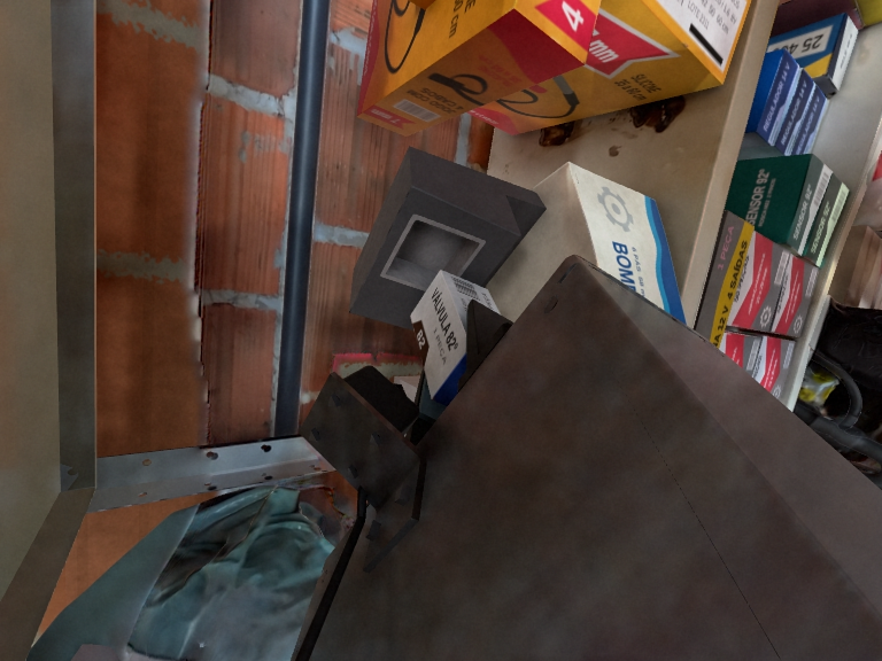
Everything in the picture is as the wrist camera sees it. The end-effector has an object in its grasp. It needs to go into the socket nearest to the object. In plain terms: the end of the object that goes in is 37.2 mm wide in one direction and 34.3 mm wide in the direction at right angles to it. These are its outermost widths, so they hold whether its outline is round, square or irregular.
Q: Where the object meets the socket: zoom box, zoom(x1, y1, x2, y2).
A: zoom(330, 190, 560, 420)
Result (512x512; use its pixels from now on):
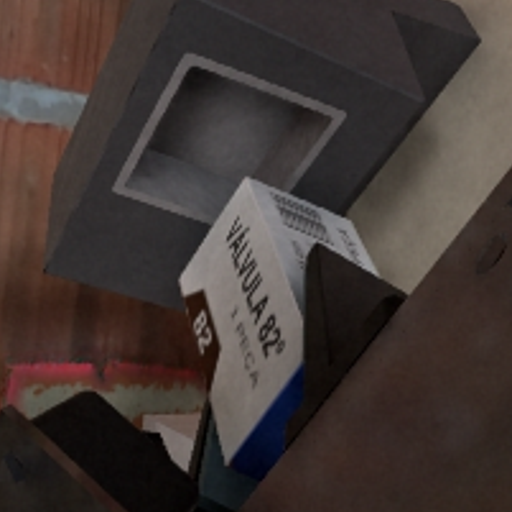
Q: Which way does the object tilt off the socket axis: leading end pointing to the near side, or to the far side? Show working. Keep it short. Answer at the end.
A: Leading end at (264, 250)
30 mm back along its center line: (288, 315)
If it were straight, that would be at (276, 335)
The difference has a component of 15.6 px to the near side
At about 2.56 px/mm, that's 15.6 / 2.56 = 6.1 mm
Its rear end leans asin(6.1 / 30) = 12° that way, so its leading end points to the far side
So: Far side
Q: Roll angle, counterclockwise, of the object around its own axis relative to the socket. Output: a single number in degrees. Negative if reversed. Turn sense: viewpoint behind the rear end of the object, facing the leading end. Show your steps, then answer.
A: Across its leading end, its midline runs from (230, 300) to (301, 196)
Matched to the socket, that would run from (235, 302) to (296, 193)
So it's rolled about 5° clockwise
So: -5
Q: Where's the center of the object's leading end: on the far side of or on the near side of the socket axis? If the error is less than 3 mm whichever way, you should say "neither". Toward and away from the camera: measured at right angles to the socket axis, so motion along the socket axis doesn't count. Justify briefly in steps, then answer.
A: Leading end at (264, 250), socket at (226, 153)
Gap along the axis ≈ 7.9 mm
Pushed straight in, it lands at (261, 230)
Its miss has a component of 80.3 px to the far side
Scale that way ≈ 2.85 px/mm
Offset = 80.3 / 2.85 = 28.2 mm
So: Far side
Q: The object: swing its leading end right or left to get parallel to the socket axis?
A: Right
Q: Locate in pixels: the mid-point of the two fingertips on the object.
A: (312, 359)
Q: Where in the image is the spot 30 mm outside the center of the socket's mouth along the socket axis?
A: (234, 236)
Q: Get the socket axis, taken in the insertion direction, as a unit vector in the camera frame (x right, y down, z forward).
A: [-0.08, -0.76, 0.65]
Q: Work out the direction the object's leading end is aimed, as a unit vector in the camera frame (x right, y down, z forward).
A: [-0.18, -0.59, 0.79]
